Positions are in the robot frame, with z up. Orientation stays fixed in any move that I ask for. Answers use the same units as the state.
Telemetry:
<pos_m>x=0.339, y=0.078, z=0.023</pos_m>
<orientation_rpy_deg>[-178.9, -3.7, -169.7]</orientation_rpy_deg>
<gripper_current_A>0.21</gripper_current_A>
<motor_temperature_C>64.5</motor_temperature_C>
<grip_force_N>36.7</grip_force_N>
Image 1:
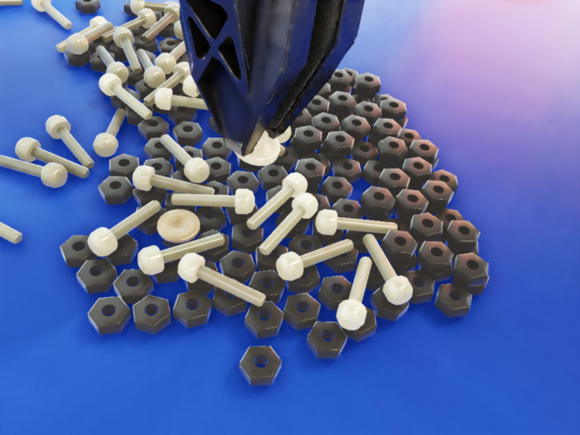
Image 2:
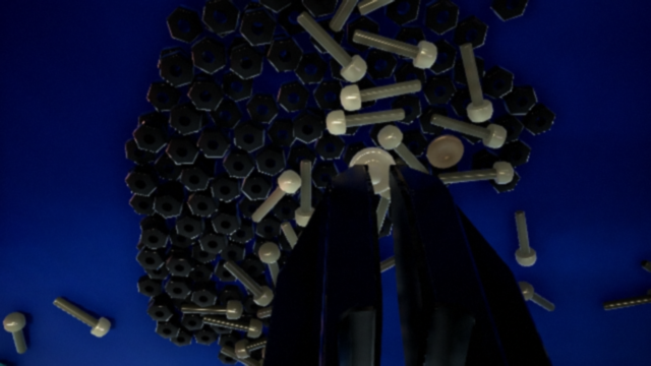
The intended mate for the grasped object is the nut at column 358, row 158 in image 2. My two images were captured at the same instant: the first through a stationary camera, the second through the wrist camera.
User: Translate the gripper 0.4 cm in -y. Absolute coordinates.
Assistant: x=0.339, y=0.074, z=0.023
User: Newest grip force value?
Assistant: 36.7 N
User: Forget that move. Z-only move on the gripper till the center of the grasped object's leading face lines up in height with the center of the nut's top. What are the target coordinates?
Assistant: x=0.339, y=0.078, z=0.008
